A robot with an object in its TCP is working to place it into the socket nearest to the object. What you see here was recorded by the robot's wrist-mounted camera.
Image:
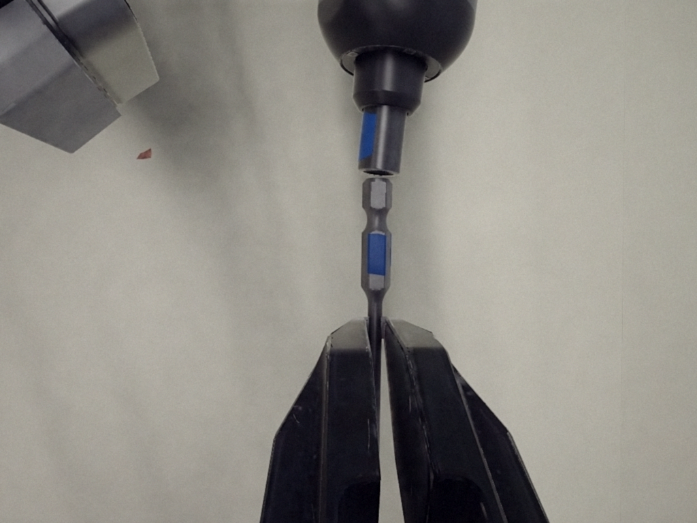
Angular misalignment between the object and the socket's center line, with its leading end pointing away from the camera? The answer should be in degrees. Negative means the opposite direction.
0

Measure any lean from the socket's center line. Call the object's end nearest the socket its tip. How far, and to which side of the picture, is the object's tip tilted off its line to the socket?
5° to the left

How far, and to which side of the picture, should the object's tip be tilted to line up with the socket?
5° to the right

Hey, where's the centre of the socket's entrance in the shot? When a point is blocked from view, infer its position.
(378,173)

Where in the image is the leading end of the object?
(377,178)

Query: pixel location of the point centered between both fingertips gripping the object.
(374,324)

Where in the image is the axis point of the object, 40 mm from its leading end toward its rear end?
(374,346)

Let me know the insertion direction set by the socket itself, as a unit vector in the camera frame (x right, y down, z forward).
[0.11, -0.99, -0.07]

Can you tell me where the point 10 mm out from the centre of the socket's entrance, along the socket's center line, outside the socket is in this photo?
(373,215)

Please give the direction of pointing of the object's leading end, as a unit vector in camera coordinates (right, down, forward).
[0.01, -1.00, -0.07]

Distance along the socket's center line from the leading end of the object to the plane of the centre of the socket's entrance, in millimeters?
1.5 mm

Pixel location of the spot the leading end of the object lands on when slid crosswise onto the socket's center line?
(377,179)

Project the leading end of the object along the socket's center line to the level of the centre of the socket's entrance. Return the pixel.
(378,172)

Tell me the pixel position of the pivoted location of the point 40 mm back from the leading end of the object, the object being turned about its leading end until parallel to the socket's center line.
(358,345)

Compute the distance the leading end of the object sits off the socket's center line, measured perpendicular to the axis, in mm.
1.8 mm

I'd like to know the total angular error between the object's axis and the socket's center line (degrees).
5 deg
